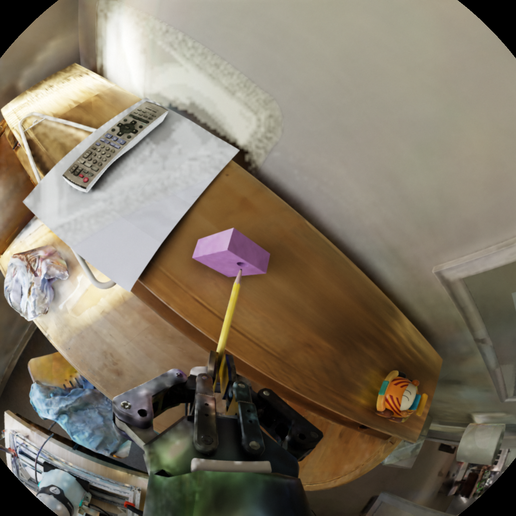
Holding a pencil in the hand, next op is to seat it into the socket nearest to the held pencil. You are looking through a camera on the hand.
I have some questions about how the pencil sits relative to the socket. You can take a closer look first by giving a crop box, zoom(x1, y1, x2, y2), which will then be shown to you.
zoom(200, 220, 300, 320)
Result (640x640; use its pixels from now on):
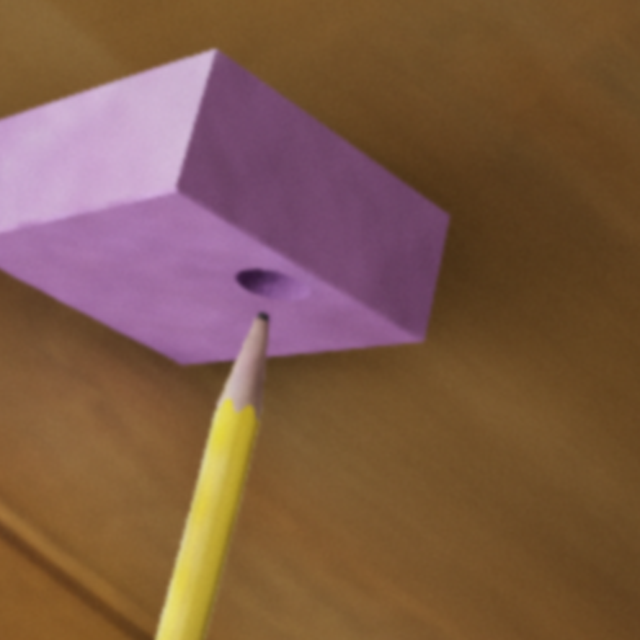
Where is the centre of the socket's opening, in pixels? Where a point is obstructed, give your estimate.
[272, 285]
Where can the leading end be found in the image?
[264, 312]
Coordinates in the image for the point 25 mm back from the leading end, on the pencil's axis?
[223, 464]
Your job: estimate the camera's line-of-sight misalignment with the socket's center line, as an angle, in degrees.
70 degrees
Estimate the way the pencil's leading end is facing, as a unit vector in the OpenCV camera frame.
[0.22, -0.90, 0.38]
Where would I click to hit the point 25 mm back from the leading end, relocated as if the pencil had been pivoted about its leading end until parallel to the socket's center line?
[226, 465]
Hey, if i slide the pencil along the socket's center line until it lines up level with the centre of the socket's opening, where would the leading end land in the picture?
[272, 279]
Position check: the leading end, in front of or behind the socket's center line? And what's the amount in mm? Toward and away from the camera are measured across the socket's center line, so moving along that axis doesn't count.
in front, 2.4 mm
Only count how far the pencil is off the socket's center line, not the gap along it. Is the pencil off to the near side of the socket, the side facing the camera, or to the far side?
near
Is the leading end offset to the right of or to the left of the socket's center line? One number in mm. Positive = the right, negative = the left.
-0.3
